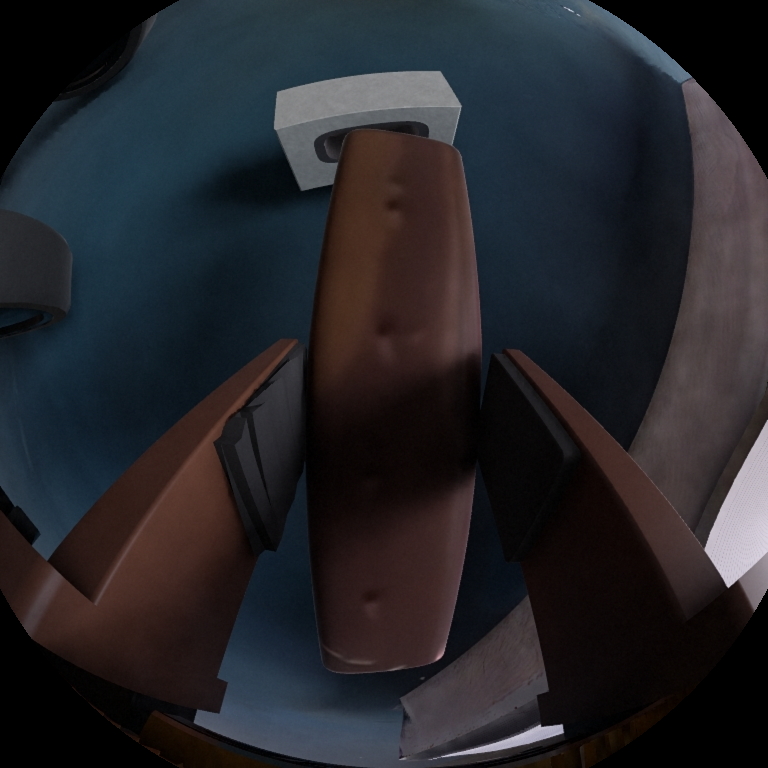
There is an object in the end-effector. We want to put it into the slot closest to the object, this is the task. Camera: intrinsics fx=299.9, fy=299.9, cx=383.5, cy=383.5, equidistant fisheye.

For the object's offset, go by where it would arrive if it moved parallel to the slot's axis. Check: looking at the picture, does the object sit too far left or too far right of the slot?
Too far right
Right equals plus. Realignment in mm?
-10 mm
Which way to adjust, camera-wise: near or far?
Far.
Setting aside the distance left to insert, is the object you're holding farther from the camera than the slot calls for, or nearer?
Nearer
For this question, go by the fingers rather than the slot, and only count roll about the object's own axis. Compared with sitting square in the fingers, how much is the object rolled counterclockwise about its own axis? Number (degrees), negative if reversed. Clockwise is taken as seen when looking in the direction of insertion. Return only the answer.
-12
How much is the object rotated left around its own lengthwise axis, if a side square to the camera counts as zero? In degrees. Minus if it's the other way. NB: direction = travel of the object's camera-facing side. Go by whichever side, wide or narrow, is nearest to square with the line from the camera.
-13
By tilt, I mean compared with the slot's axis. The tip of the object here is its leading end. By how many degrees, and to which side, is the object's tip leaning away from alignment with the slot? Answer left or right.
12 degrees, right
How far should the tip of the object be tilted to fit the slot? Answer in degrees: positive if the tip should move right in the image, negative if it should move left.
-12°
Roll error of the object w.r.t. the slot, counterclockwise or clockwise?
Clockwise
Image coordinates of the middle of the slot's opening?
[372, 141]
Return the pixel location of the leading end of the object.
[402, 143]
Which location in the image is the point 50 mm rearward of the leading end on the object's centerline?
[398, 288]
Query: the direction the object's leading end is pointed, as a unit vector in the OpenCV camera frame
[0.04, -1.00, 0.01]
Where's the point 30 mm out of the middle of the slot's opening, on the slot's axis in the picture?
[384, 193]
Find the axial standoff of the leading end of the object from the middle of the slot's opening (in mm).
26 mm
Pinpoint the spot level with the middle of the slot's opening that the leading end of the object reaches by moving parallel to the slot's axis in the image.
[387, 101]
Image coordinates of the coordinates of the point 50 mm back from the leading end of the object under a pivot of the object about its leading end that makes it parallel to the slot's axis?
[440, 285]
